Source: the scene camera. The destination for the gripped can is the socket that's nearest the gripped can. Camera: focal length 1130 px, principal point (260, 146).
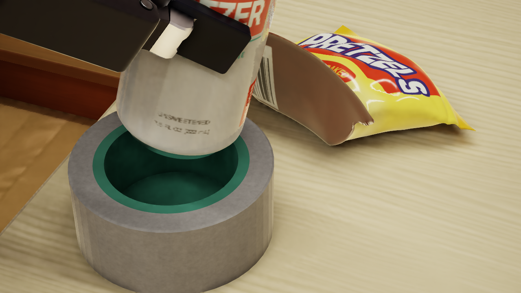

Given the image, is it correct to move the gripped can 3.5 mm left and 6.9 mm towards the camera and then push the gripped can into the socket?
Not yet. Swing the gripped can's top 13° left, pivoting on its bottom. Then make that move, and slide it straight in.

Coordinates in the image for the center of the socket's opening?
(171, 159)

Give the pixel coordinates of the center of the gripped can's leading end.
(176, 126)

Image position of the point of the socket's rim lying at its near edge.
(174, 205)

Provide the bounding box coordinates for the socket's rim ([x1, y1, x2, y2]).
[103, 118, 237, 205]

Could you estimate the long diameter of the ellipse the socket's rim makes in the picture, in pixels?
134 px

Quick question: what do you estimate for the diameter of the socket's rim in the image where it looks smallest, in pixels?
86 px

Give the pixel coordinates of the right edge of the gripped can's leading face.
(228, 131)

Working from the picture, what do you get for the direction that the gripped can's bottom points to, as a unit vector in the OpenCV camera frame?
[-0.22, 0.76, 0.62]

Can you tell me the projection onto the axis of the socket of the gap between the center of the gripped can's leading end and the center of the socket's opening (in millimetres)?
13.7 mm

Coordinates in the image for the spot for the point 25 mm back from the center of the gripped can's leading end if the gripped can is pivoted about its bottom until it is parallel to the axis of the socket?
(174, 81)

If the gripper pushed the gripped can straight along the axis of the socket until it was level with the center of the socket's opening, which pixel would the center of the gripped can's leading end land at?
(178, 149)

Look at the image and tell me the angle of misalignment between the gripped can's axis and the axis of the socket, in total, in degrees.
13°
